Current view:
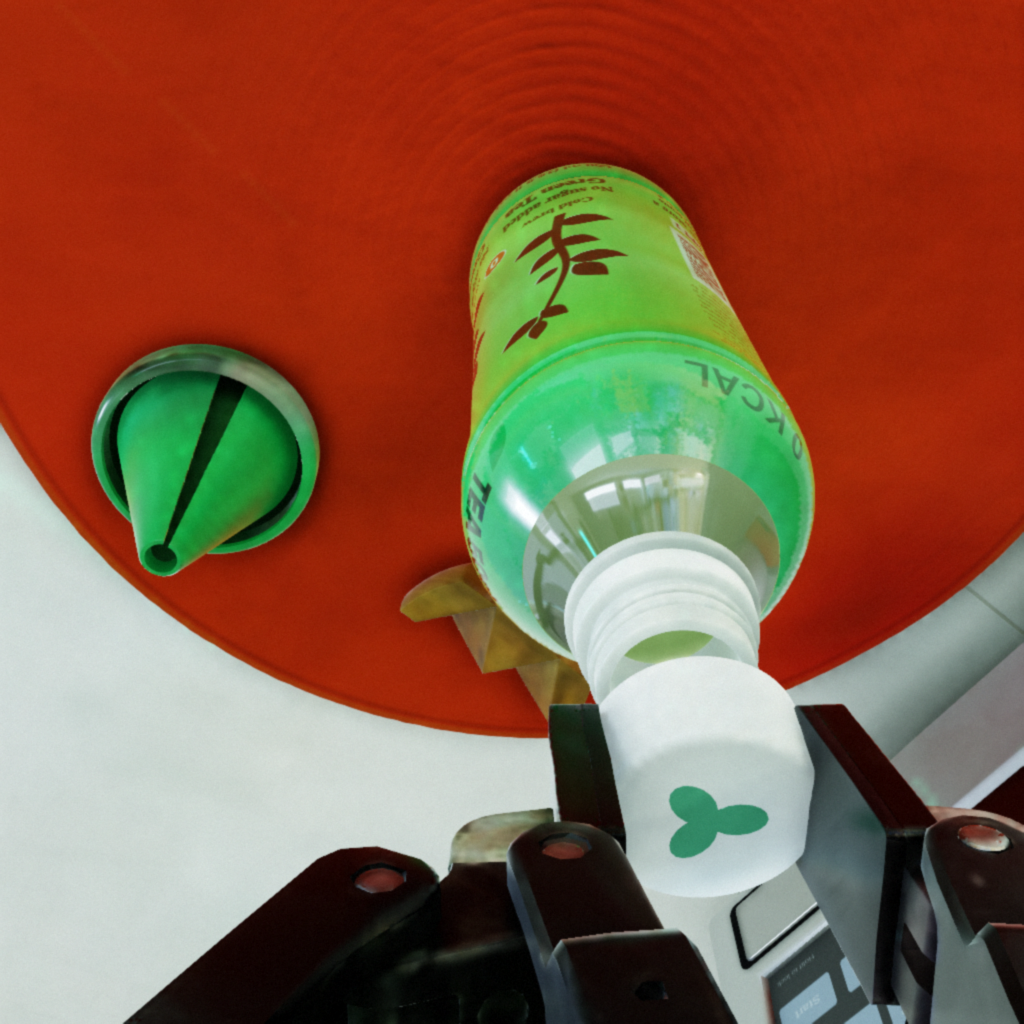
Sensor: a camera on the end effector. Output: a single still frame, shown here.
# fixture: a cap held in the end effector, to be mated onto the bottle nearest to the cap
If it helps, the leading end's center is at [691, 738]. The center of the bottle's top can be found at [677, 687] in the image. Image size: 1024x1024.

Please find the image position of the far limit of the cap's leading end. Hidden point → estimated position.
[709, 814]
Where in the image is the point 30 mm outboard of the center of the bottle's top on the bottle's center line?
[709, 827]
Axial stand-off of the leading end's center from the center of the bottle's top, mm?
14.6 mm
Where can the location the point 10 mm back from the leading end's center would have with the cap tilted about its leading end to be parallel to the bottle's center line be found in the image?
[703, 786]
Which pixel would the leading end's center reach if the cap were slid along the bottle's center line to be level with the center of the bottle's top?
[677, 675]
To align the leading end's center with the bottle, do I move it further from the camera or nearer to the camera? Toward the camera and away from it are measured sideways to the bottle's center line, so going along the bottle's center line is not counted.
Further
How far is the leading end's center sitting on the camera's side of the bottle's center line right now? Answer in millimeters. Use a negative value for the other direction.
2.2
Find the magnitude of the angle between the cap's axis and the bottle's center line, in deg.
1
